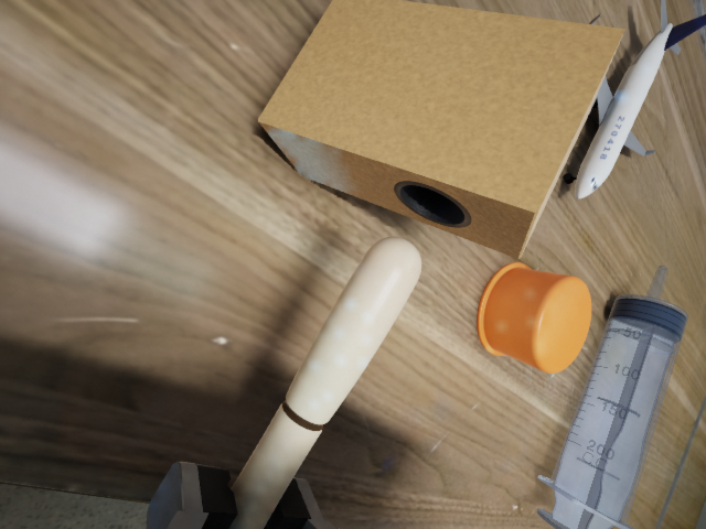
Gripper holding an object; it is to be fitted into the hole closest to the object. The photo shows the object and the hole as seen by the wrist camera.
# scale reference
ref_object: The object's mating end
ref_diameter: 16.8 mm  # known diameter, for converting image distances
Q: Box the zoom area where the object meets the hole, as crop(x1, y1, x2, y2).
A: crop(70, 20, 460, 410)
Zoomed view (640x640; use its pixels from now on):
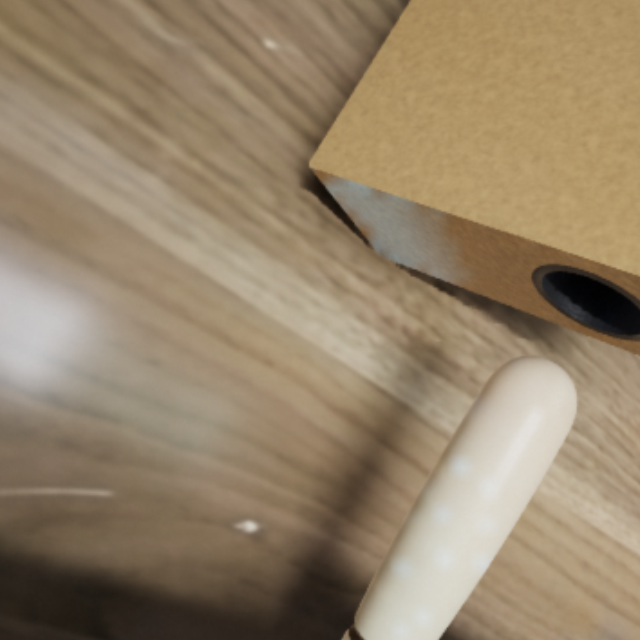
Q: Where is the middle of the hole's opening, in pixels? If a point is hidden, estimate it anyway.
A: [593, 304]
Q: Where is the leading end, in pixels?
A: [553, 362]
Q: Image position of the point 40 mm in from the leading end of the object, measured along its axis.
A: [432, 565]
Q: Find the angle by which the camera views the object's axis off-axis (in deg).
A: 83°
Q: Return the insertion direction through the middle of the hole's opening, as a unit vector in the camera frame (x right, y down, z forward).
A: [0.47, -0.87, 0.14]
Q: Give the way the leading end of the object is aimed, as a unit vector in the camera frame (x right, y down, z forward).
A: [0.51, -0.86, -0.01]
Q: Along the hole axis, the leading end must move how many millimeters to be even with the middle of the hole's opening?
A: 14.5 mm
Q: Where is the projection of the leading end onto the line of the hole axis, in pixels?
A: [556, 373]
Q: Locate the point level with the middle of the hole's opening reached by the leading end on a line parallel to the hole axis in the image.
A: [591, 290]
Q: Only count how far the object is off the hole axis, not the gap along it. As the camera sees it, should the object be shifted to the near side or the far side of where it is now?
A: the far side
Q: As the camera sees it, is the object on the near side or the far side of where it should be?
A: the near side
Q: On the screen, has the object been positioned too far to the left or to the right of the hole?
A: It has been positioned too far to the left.
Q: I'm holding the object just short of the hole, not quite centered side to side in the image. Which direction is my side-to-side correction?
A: Rightward.
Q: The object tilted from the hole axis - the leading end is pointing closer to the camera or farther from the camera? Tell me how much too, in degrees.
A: Closer, 8°
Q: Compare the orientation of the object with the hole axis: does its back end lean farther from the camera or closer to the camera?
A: Farther
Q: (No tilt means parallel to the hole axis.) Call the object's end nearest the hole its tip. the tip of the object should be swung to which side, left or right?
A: left
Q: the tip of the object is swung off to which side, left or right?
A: right
